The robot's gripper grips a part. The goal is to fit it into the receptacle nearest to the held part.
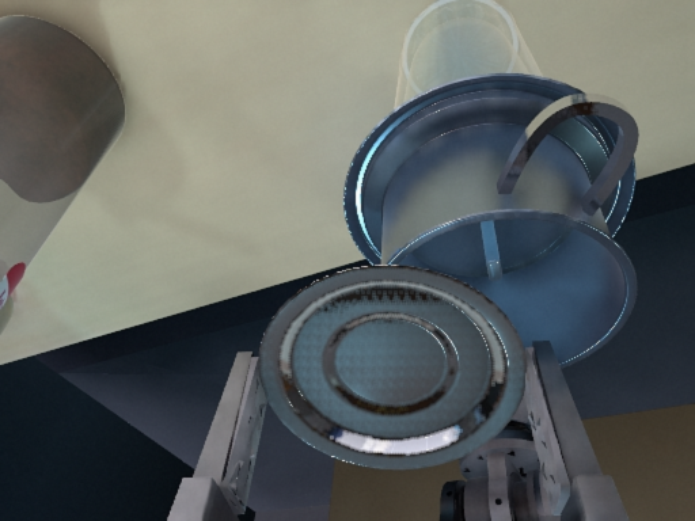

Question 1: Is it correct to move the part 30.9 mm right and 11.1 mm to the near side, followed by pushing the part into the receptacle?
No. Swing the part's back end 2° left and 14° to the far side, pivoting on its leading end. Then make that move, and push it straight in.
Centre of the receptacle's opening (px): (498,309)
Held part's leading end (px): (389,362)
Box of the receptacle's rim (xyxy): [381, 220, 623, 375]
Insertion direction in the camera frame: [0.09, -0.69, 0.71]
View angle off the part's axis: 41°
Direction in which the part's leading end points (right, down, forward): [0.09, -0.49, 0.87]
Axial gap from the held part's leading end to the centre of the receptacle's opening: 9.0 mm
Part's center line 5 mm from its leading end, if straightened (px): (389,377)
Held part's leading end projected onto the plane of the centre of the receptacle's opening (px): (390,337)
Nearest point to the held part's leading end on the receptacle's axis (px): (502,335)
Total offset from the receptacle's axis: 32.9 mm
